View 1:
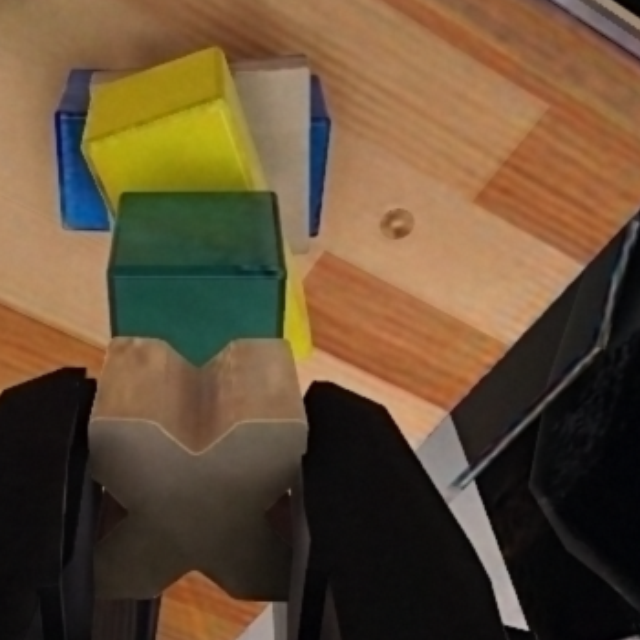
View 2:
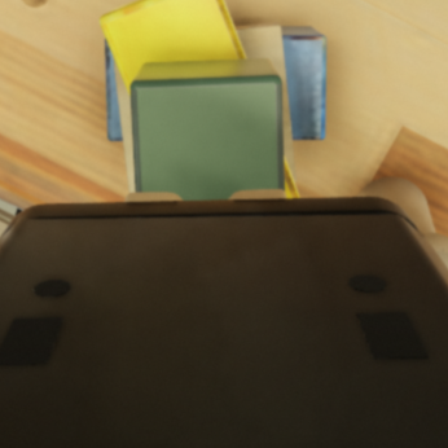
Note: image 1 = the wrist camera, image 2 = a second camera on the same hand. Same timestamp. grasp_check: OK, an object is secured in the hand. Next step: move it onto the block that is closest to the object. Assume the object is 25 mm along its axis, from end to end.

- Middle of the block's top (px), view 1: [196, 344]
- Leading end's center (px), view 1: [197, 419]
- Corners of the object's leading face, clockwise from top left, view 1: [106, 334], [291, 337], [282, 497], [110, 494]
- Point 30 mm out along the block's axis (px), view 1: [195, 462]
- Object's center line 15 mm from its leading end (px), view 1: [196, 472]
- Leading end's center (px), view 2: [207, 258]
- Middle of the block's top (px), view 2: [208, 152]
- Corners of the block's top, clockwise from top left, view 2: [128, 81], [282, 75], [286, 221], [136, 226]
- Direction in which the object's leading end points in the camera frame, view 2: [-0.01, -0.36, 0.93]
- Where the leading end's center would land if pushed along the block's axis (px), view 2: [208, 200]
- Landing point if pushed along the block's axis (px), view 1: [199, 296]
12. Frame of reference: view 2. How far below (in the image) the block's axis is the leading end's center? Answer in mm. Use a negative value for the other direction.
9.7
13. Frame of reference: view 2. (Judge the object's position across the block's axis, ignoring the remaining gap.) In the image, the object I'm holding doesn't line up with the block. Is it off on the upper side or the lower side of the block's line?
lower
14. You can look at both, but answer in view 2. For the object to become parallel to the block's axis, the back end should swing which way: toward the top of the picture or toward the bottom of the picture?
Up
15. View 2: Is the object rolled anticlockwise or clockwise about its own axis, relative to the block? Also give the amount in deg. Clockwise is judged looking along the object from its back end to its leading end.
1.0 degrees clockwise
